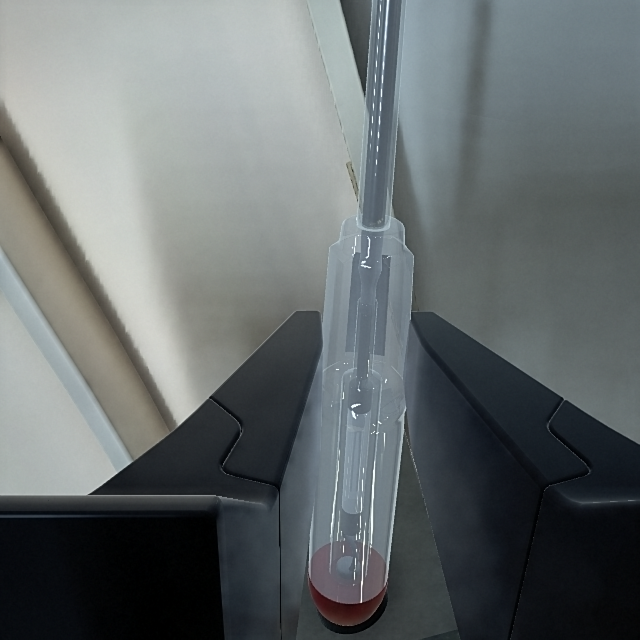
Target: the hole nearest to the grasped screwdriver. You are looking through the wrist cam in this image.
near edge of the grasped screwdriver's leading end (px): (356, 628)
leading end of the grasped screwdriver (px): (345, 601)
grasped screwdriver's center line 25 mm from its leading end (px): (352, 505)
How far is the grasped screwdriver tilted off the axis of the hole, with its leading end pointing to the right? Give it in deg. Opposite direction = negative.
-18.3
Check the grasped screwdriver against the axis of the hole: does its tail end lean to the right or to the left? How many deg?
18.3 degrees right
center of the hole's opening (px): (351, 599)
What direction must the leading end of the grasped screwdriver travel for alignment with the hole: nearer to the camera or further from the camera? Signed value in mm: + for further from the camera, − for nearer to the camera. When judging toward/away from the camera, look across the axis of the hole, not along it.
11.6
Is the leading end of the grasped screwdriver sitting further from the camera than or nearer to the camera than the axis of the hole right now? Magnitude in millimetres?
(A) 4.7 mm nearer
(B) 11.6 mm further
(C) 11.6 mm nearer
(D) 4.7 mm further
C
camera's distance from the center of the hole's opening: 16.6 cm
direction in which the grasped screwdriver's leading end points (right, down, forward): [-0.03, 0.87, 0.49]
